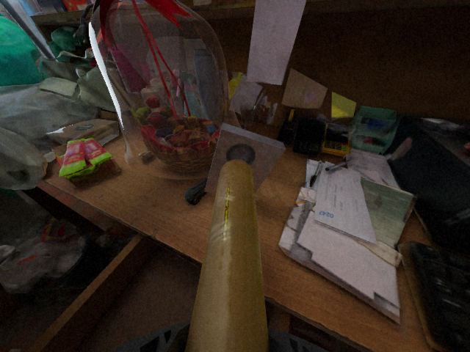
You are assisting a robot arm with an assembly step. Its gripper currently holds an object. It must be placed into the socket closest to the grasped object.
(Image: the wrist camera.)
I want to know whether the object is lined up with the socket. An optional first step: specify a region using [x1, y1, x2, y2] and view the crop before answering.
[110, 80, 350, 320]
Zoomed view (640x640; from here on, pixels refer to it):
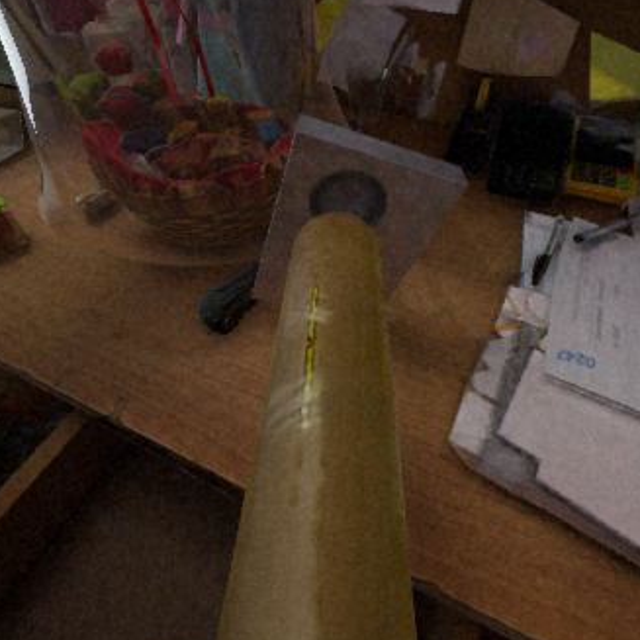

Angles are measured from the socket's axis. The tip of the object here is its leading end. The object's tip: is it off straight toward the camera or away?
Away, by 4°.

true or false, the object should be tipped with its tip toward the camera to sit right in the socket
true

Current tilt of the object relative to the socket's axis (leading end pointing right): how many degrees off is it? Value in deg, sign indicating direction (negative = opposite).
0

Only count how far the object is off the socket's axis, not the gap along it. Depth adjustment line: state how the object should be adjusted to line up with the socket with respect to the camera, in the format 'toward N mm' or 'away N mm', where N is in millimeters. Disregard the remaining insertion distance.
away 5.7 mm

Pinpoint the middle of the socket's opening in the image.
x=347, y=204

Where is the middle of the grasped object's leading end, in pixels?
x=337, y=245

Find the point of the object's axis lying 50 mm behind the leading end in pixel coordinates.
x=333, y=324

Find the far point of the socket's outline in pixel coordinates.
x=346, y=234

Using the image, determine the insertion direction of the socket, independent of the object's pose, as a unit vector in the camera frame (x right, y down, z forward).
[0.03, -0.70, 0.72]

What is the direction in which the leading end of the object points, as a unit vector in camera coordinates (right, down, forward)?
[0.04, -0.65, 0.76]

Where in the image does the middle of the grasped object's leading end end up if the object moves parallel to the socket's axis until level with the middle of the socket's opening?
x=339, y=196

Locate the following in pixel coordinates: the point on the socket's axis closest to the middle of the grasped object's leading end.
x=347, y=254

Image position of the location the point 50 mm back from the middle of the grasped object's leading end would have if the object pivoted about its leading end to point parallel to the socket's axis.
x=334, y=329
